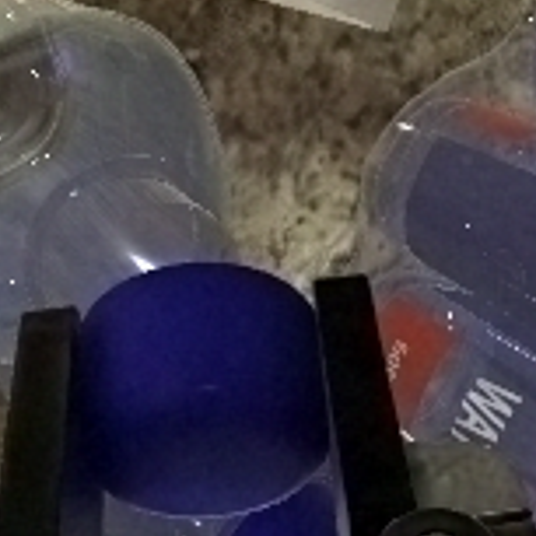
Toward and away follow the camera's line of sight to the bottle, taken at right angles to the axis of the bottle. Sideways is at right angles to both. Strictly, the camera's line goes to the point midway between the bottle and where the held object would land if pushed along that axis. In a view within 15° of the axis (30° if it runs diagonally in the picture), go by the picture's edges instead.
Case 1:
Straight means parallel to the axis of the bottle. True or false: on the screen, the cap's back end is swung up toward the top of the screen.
False
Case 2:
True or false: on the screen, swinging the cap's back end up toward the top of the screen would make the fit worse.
False
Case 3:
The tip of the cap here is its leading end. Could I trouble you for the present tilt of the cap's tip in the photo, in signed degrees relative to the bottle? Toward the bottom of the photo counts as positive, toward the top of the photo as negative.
-32.3°
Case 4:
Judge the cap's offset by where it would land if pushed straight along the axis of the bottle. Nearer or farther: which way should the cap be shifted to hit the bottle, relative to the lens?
Nearer
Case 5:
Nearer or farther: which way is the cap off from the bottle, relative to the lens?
Farther
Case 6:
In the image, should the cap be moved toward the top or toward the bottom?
Top
